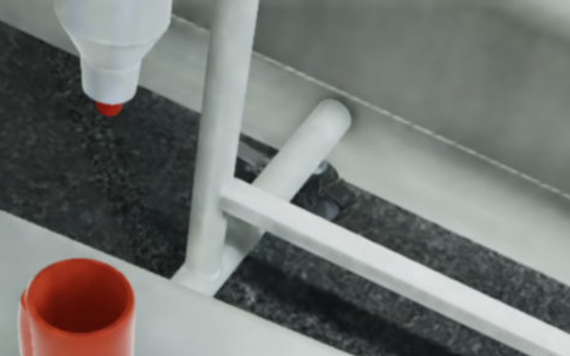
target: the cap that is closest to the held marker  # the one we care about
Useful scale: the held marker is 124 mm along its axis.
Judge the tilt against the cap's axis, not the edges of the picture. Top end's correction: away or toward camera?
toward
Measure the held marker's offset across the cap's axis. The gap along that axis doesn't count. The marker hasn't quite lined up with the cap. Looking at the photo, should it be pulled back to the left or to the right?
It should be pulled back to the left.
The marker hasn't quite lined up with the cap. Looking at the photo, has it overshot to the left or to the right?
It has overshot to the right.
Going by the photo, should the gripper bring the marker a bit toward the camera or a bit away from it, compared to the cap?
A bit toward the camera, 4.7 mm.
